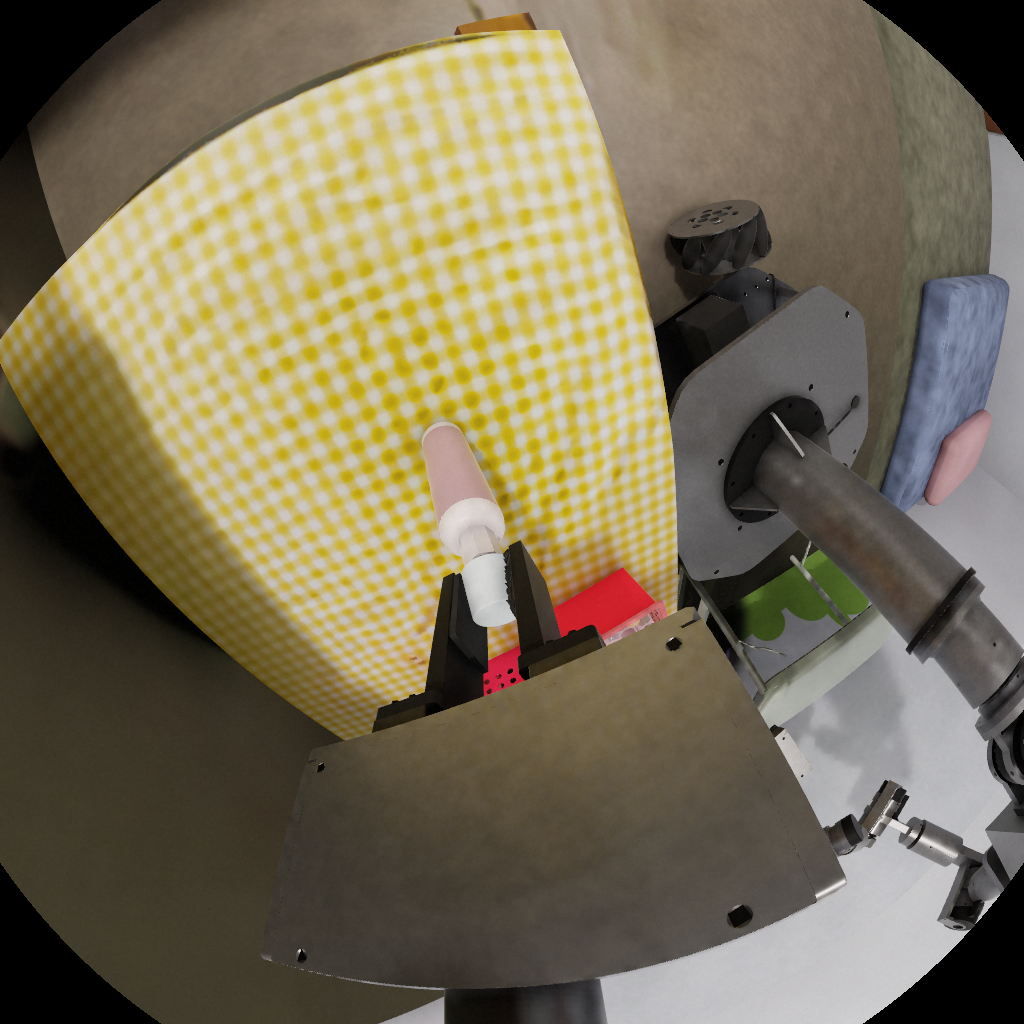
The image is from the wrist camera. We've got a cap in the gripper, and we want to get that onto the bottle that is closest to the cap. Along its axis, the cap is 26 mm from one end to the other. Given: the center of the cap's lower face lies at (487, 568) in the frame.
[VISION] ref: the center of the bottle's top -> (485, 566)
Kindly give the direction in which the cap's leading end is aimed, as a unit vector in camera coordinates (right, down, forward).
[-0.27, -0.74, 0.62]
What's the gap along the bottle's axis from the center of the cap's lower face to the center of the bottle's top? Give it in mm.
4.2 mm
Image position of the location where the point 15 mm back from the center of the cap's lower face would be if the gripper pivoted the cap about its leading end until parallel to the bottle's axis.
(494, 590)
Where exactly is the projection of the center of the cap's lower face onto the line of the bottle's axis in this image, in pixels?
(487, 572)
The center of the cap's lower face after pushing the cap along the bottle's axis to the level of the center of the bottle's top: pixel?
(485, 563)
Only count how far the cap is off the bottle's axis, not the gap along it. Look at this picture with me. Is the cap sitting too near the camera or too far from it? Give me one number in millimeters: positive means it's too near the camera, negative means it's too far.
+2.5 mm
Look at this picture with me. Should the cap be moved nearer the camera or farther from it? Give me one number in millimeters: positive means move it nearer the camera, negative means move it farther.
-2.5 mm
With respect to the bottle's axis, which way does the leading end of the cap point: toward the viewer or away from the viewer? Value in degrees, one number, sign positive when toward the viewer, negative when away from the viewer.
12.6
